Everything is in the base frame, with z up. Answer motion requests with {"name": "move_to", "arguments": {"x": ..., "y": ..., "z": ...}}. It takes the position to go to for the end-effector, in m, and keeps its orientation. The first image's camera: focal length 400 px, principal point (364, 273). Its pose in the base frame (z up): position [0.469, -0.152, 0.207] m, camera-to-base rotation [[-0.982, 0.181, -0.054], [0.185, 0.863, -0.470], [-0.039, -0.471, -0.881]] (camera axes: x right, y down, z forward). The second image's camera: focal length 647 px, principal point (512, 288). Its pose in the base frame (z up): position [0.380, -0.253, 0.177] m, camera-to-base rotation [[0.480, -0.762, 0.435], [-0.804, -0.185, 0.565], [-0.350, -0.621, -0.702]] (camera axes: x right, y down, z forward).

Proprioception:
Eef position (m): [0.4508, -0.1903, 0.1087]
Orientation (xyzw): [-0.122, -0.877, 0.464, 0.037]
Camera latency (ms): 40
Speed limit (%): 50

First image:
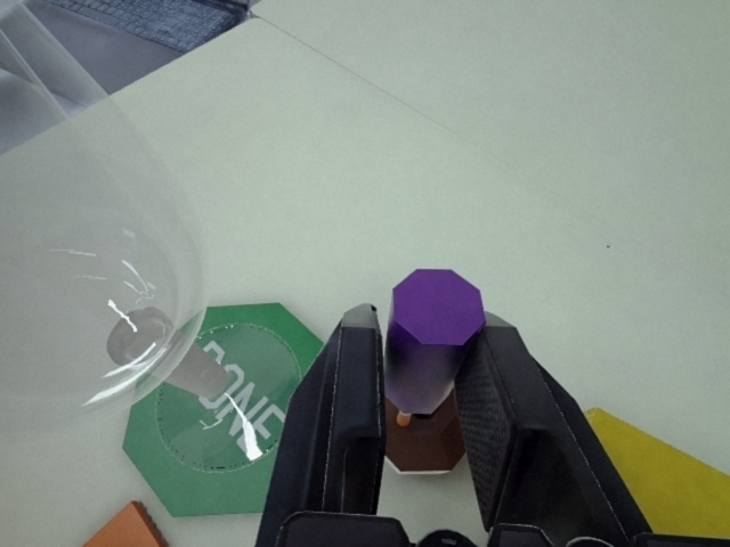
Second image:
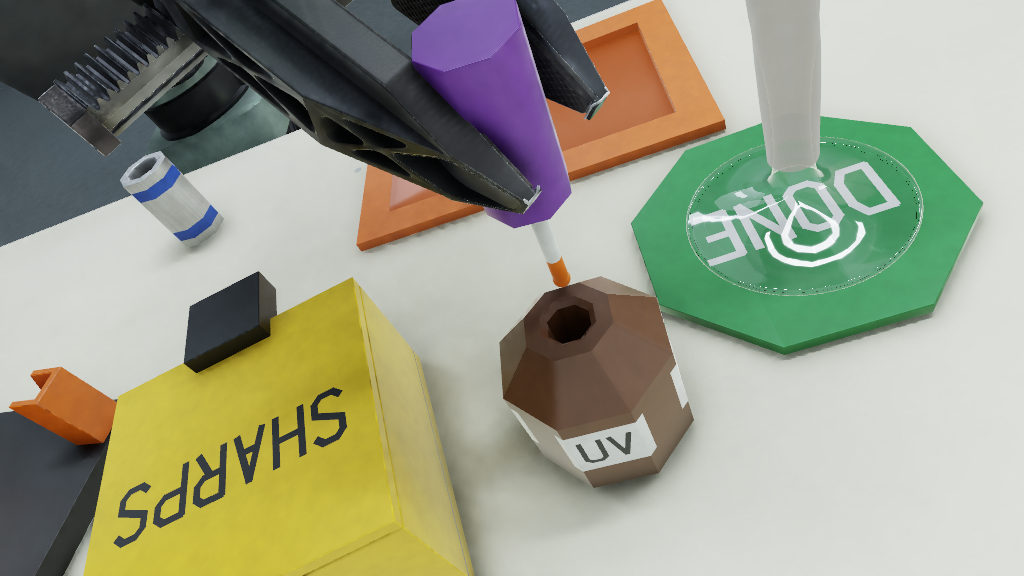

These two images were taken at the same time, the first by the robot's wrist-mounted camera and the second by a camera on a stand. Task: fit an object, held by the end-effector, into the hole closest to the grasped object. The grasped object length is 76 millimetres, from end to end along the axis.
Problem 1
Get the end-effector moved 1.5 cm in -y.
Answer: {"name": "move_to", "arguments": {"x": 0.4508, "y": -0.2053, "z": 0.1087}}
